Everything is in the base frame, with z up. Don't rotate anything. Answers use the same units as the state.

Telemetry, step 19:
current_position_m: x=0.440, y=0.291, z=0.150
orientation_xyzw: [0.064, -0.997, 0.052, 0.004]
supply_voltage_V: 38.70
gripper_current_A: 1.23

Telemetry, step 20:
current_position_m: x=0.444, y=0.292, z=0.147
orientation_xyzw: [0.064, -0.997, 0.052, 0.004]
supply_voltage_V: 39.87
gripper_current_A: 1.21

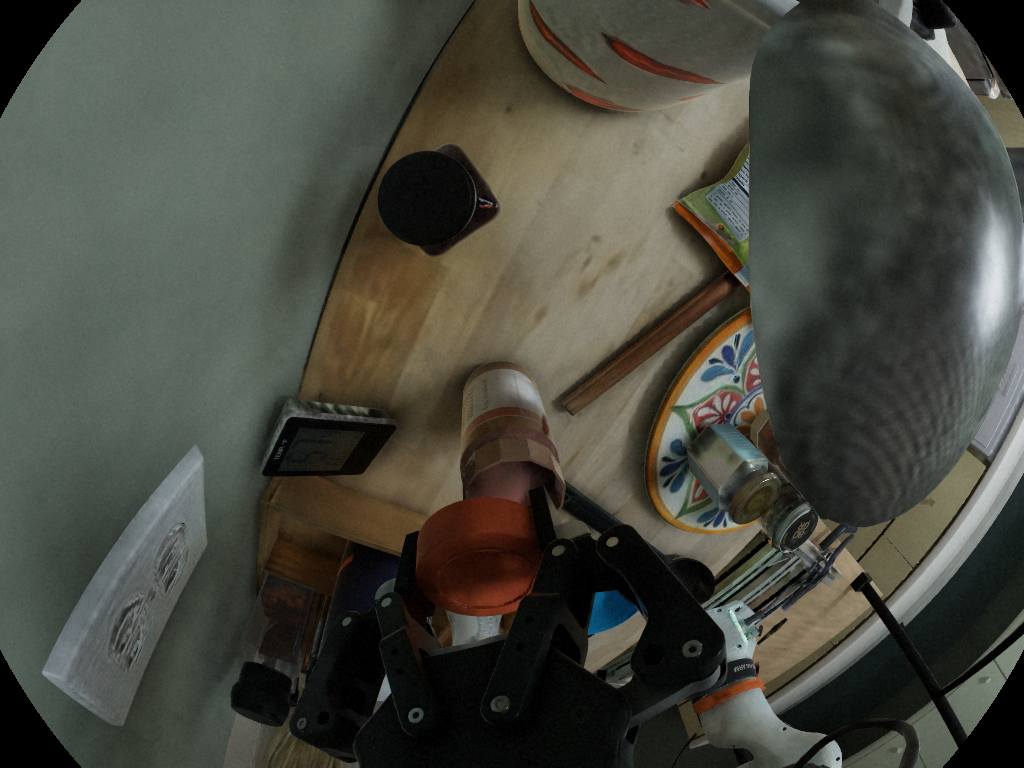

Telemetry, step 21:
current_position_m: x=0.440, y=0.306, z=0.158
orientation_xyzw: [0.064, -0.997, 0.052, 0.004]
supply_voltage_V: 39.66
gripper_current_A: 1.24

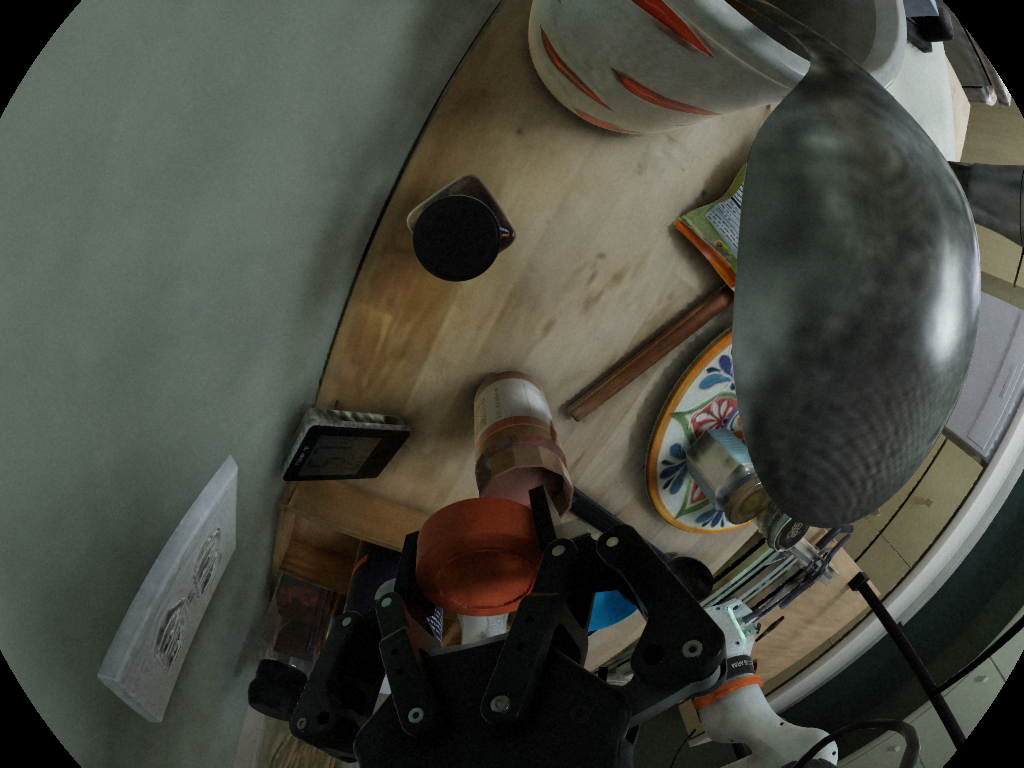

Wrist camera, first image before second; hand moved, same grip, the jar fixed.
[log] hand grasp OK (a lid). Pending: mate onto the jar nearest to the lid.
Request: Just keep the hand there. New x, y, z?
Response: x=0.440, y=0.306, z=0.158
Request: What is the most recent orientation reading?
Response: [0.064, -0.997, 0.052, 0.004]
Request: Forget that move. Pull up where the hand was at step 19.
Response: x=0.440, y=0.291, z=0.150
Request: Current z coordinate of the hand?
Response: 0.158
